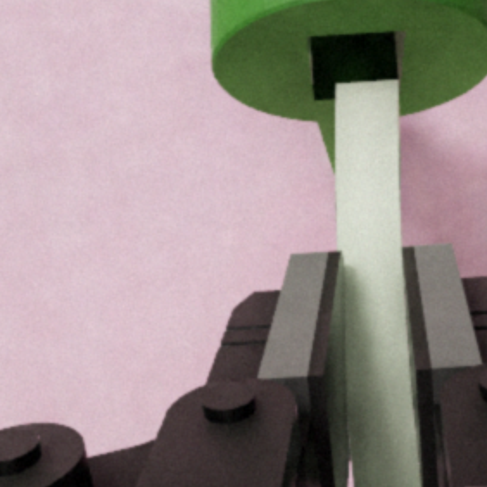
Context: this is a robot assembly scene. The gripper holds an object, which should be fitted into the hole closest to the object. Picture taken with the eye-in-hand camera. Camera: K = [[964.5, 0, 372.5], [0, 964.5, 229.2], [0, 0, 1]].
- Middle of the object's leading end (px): (369, 121)
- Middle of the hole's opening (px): (356, 68)
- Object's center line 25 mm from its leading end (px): (377, 250)
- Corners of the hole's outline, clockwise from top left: (306, 36), (405, 30), (399, 95), (314, 100)
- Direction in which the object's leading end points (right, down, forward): [-0.05, -0.83, 0.55]
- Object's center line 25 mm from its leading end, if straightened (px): (380, 269)
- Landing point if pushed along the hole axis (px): (366, 71)
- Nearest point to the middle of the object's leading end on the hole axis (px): (360, 117)
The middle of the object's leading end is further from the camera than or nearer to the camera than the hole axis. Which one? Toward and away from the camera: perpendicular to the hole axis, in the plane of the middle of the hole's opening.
Further
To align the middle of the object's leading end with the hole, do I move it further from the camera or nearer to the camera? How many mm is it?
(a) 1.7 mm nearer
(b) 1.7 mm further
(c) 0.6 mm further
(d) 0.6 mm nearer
a
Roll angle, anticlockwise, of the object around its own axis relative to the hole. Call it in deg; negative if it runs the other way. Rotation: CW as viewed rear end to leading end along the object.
2
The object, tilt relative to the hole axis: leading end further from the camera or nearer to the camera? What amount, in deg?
Further, 18°
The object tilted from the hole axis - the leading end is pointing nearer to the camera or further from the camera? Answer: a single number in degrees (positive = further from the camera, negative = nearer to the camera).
18
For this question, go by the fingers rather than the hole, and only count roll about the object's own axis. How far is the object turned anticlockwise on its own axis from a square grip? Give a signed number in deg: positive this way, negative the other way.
-1
